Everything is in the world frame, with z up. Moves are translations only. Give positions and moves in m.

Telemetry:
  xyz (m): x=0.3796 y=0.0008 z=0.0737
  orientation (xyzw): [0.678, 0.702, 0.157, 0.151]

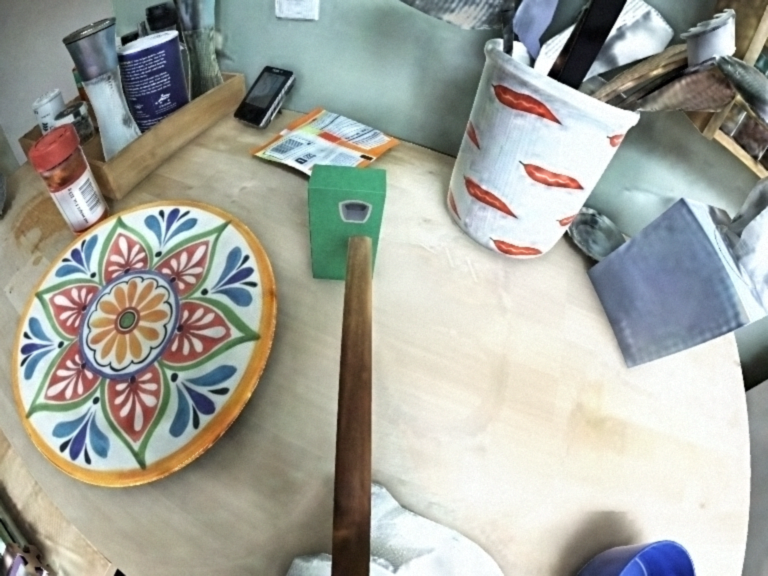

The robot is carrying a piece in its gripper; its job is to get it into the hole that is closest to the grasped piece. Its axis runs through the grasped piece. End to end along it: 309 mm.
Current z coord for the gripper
0.0737
